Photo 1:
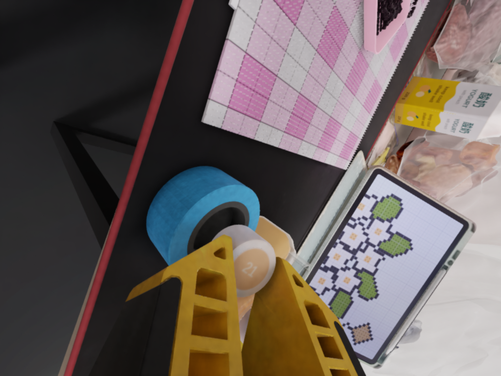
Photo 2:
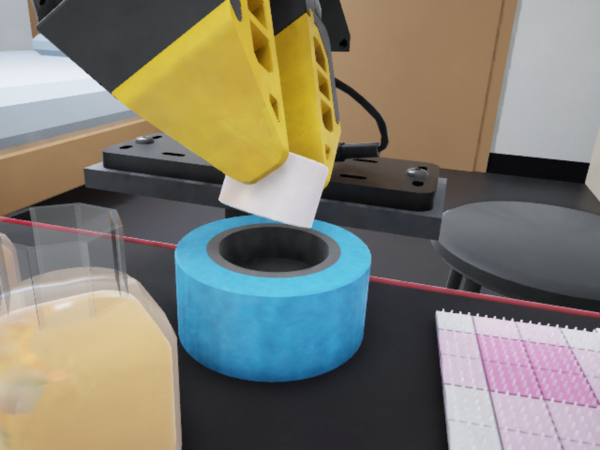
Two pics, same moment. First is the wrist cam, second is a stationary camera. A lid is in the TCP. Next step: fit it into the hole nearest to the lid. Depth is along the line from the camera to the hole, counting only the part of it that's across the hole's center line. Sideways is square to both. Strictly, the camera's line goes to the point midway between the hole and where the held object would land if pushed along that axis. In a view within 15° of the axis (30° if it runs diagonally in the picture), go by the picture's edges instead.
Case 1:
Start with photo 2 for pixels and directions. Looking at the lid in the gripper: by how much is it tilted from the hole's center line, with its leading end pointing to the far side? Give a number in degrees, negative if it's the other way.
-17

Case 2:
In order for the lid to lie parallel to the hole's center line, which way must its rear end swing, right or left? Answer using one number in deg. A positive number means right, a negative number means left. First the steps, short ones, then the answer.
Leading end at (264, 214)
10 mm back along its center line: (274, 182)
If it were straight, that would be at (265, 182)
The difference has a component of 9.0 px right
At about 3.45 px/mm, that's 9.0 / 3.45 = 2.6 mm
Its rear end leans asin(2.6 / 10) = 15° that way, so its leading end points left
Answer: -15

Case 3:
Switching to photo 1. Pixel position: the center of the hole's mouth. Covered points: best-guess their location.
(221, 234)

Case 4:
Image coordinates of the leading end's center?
(233, 250)

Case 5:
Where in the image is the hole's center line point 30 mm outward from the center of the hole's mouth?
(260, 270)

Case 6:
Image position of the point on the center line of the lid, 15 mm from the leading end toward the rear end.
(246, 265)

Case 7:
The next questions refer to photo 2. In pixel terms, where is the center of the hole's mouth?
(274, 247)

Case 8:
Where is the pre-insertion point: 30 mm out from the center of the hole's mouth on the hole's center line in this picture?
(277, 149)

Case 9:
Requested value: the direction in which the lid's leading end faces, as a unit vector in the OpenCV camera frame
[-0.29, 0.96, 0.06]

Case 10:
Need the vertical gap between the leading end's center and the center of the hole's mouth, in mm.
10.6 mm

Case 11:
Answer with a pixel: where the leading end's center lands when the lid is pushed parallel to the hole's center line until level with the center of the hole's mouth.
(264, 247)

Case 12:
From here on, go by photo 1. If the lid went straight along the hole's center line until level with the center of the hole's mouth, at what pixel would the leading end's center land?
(221, 238)
